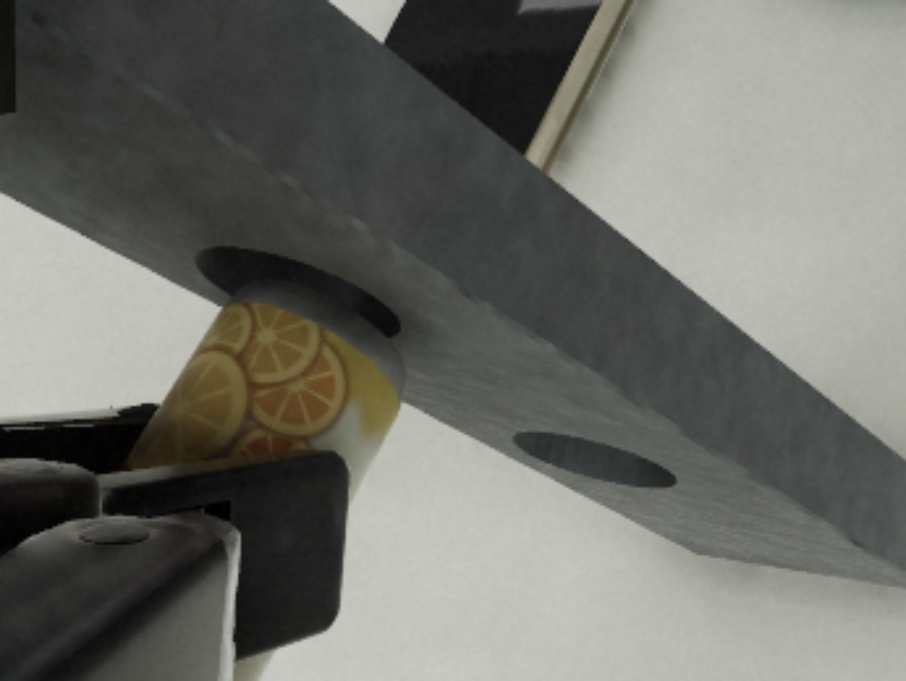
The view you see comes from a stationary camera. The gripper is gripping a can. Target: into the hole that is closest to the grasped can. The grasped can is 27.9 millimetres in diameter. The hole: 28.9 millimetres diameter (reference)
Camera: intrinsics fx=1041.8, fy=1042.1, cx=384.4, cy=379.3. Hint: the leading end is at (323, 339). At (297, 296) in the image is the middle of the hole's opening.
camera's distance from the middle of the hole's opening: 14.0 cm
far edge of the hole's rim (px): (290, 323)
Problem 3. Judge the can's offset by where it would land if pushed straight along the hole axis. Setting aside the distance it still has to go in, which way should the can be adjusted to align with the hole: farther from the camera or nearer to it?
Nearer
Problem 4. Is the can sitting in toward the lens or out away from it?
out
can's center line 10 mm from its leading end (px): (289, 398)
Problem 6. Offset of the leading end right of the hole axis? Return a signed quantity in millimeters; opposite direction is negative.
5.1
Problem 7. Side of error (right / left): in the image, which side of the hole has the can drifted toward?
Right
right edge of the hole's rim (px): (399, 332)
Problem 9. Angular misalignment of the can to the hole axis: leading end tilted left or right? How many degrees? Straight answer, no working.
10° right
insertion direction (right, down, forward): [0.30, -0.93, 0.23]
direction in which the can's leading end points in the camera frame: [0.43, -0.81, 0.41]
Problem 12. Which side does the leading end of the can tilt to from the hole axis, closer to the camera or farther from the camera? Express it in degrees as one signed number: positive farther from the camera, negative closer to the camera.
10
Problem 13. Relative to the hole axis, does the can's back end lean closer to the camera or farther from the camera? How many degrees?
10° closer
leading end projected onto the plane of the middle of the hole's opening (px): (331, 316)
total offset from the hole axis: 6.5 mm
